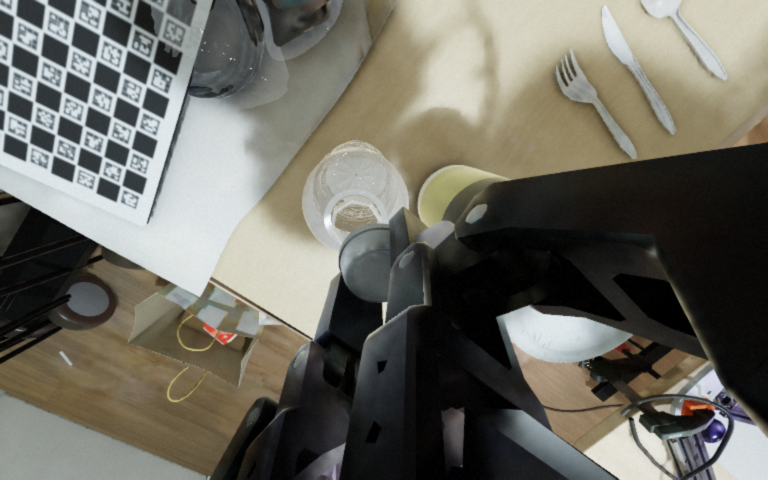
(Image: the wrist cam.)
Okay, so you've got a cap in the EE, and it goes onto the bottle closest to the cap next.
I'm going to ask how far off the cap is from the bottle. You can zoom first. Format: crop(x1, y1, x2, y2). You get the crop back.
crop(280, 160, 440, 320)
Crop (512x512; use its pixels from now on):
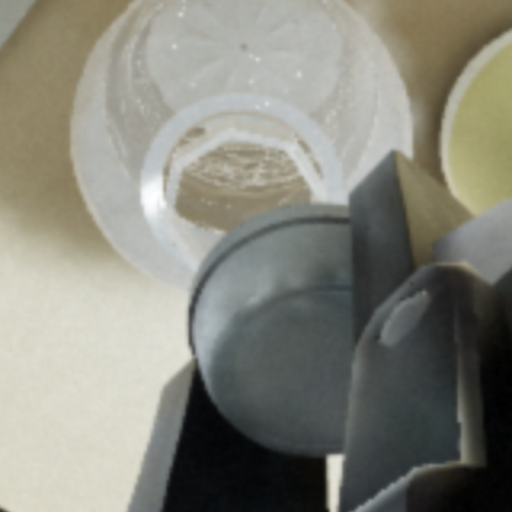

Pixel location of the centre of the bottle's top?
[243, 210]

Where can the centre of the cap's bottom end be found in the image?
[314, 312]

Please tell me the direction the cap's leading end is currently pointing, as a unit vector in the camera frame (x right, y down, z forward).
[-0.11, -0.51, 0.85]

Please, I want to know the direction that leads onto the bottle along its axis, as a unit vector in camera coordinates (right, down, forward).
[-0.08, -0.34, 0.94]

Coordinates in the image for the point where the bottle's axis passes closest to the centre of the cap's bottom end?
[243, 288]

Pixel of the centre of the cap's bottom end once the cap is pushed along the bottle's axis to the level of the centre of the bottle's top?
[300, 231]

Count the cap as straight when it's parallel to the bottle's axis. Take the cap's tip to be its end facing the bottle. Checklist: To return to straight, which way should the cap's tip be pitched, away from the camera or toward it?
The tip should be pitched 11° away from the camera.

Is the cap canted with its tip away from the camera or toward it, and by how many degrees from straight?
Tip toward the camera, 11°

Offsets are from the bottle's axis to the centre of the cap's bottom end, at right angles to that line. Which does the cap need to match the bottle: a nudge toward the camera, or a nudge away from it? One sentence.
It needs a nudge toward the camera.
